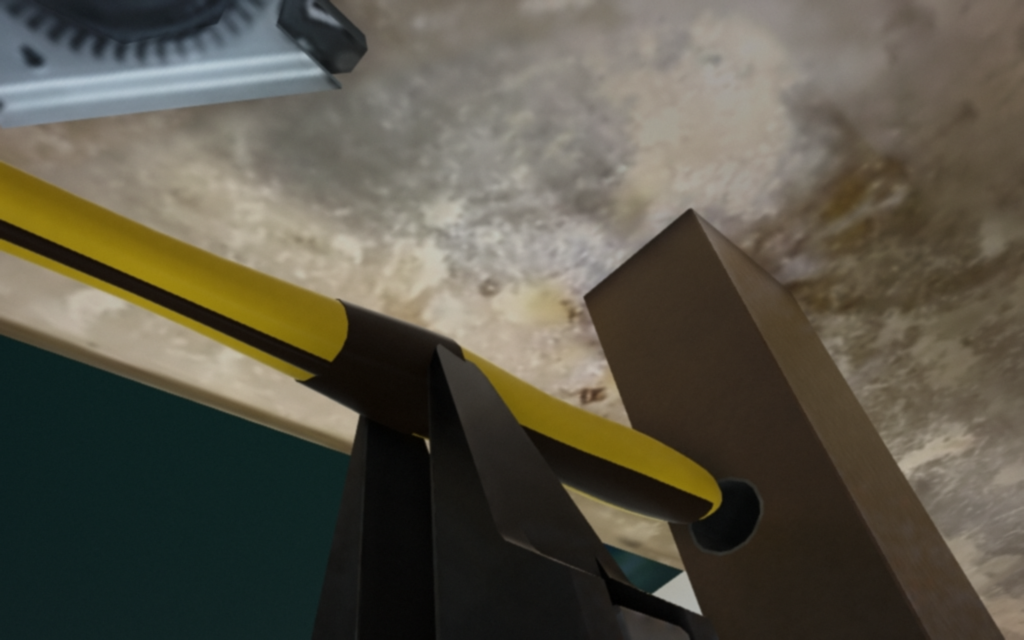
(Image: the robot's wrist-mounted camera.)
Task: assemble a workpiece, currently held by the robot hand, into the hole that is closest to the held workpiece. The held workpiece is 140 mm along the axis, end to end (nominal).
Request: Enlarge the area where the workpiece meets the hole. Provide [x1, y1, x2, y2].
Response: [530, 360, 800, 630]
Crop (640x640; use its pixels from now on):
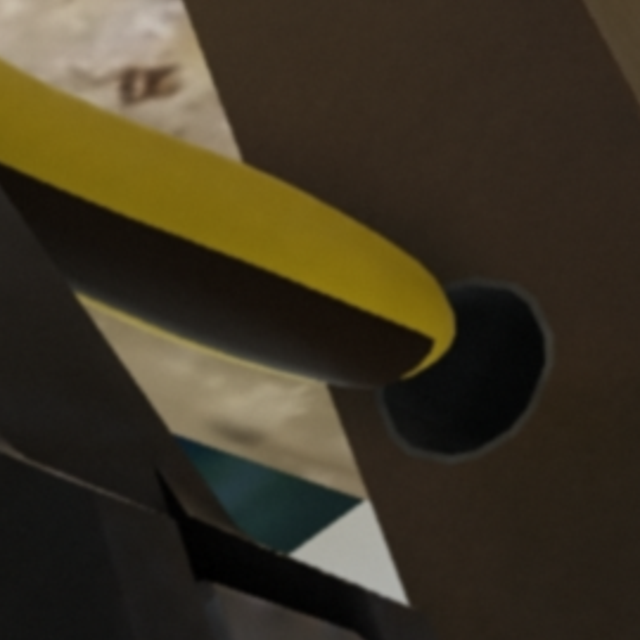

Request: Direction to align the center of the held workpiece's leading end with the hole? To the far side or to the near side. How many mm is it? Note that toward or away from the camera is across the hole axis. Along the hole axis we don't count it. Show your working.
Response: Leading end at [422, 343], hole at [462, 369]
Gap along the axis ≈ 5.4 mm
Pushed straight in, it lands at [465, 365]
Its miss has a component of 1.7 px to the near side
Scale that way ≈ 12.42 px/mm
Offset = 1.7 / 12.42 = 0.1 mm
Final answer: Far side, 0.1 mm

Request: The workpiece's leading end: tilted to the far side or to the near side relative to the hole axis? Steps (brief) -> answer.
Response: If it were straight, the workpiece would be seen about 37° from end-on
It's seen about 29° from end-on
Its back end leans 37 - 29 = 8° to the near side, so its leading end points to the far side
Final answer: Far side

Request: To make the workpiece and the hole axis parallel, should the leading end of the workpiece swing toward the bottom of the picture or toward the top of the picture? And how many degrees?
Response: Down, 2 degrees
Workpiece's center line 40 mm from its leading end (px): [74, 196]
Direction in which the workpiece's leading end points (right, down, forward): [0.62, 0.34, 0.70]
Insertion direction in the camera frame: [0.69, 0.40, 0.60]
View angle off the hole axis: 36 degrees
